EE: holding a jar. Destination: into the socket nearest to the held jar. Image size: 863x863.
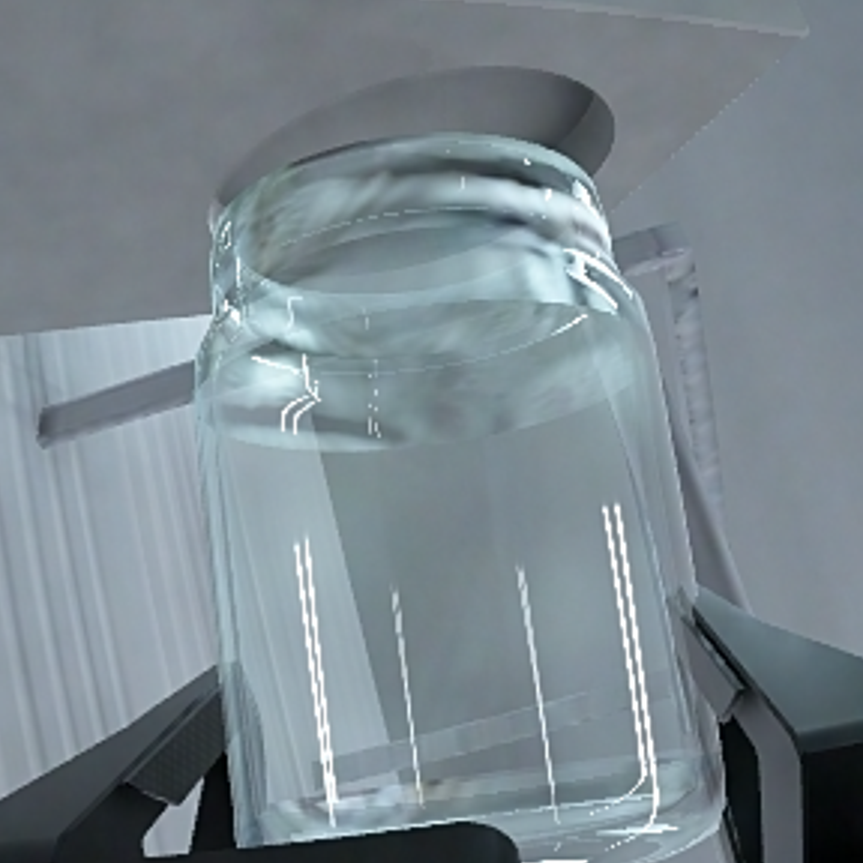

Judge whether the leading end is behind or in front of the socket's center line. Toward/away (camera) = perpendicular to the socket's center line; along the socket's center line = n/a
Behind
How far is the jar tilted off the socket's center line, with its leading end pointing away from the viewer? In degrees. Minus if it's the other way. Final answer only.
1
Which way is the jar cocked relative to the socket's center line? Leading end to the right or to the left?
Right
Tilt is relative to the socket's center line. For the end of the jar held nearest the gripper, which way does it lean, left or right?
left
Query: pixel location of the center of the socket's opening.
[415, 184]
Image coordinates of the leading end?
[405, 227]
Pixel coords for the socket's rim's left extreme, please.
[216, 242]
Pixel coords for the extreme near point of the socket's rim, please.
[388, 80]
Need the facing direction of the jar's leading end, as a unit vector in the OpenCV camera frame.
[-0.13, -0.97, 0.21]
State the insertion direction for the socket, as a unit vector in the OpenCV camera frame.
[-0.25, -0.95, 0.19]
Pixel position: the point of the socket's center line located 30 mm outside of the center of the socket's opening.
[459, 343]
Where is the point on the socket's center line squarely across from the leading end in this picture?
[420, 205]
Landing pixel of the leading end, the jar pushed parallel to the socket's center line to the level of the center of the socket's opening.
[400, 207]
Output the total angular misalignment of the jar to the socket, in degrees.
7 deg
